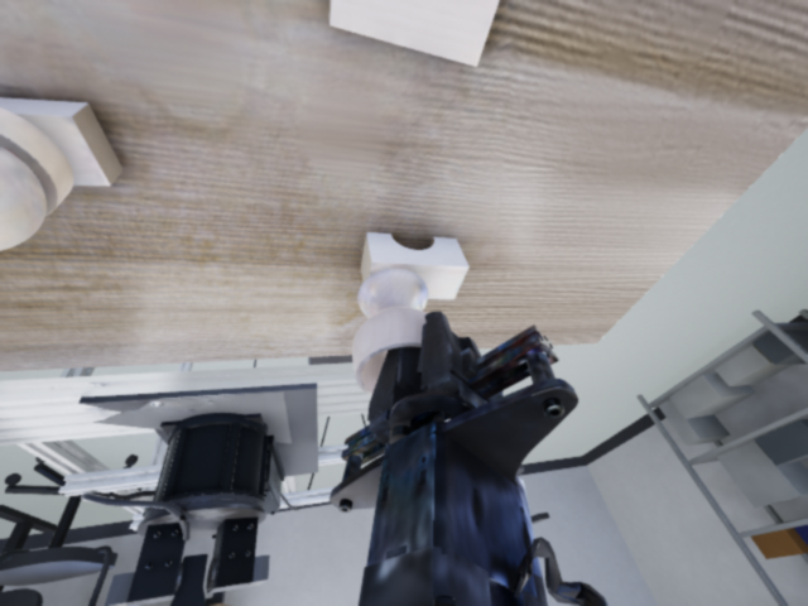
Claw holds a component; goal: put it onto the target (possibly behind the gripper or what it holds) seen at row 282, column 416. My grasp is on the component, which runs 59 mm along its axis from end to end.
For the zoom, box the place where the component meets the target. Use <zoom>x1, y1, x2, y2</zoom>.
<zoom>260, 180, 550, 470</zoom>
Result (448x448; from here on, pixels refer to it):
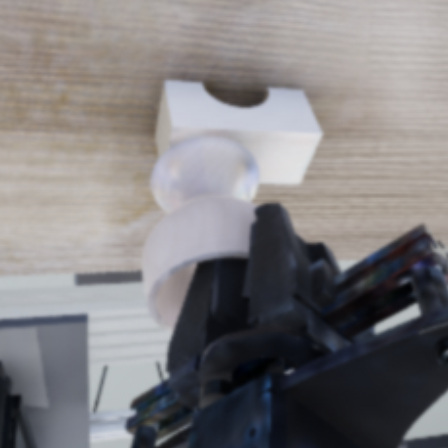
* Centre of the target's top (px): x=241, y=158
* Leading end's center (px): x=205, y=177
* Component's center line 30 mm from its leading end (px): x=213, y=233
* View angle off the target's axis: 46°
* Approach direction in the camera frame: [-0.17, -0.73, 0.66]
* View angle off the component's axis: 42°
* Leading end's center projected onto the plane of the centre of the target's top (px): x=203, y=170
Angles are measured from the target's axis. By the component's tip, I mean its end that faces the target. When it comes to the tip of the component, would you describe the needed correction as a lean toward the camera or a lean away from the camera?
Toward
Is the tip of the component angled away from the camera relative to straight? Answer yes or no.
yes
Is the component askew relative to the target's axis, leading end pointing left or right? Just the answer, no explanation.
Right
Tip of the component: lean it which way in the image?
Left
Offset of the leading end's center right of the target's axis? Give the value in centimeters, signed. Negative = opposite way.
-1.61
